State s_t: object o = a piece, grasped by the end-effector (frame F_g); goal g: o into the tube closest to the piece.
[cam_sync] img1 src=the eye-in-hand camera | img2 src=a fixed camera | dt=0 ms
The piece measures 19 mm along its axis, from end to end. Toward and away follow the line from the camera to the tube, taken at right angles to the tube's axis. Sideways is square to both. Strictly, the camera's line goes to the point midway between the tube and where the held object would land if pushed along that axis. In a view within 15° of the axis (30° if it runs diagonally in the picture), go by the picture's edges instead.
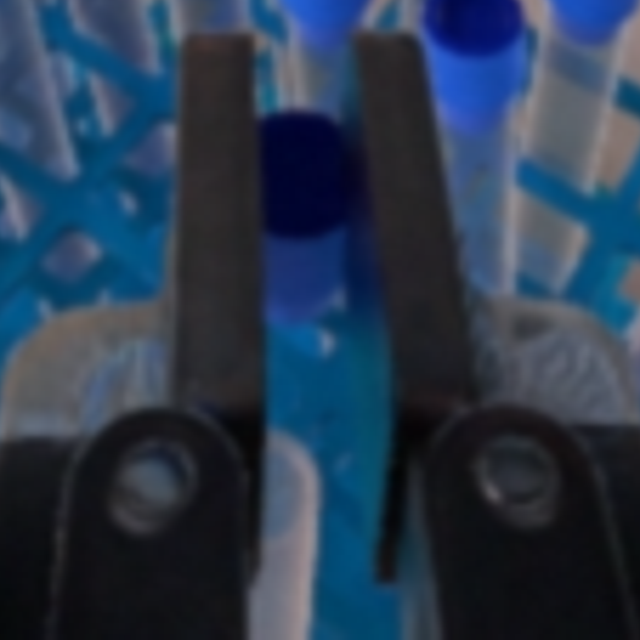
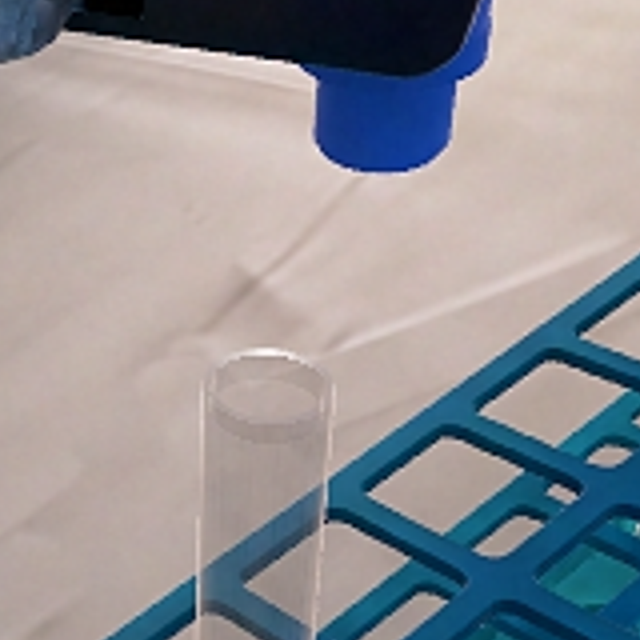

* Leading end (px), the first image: (289, 280)
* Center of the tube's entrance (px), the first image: (262, 487)
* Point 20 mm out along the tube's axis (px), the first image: (266, 394)
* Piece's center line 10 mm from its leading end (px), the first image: (293, 224)
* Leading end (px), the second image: (379, 146)
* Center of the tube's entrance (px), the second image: (267, 386)
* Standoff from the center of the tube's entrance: 27 mm
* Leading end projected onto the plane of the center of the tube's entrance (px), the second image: (356, 407)
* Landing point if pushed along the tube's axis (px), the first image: (283, 410)

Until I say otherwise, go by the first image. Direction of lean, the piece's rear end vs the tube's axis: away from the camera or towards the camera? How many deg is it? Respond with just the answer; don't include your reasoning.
0°

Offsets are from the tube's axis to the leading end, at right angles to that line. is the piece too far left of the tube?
no

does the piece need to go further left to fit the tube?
yes

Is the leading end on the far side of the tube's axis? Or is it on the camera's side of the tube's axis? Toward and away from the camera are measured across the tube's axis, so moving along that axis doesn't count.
Far side

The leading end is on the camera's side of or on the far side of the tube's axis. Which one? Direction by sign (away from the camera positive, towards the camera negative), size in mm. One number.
8
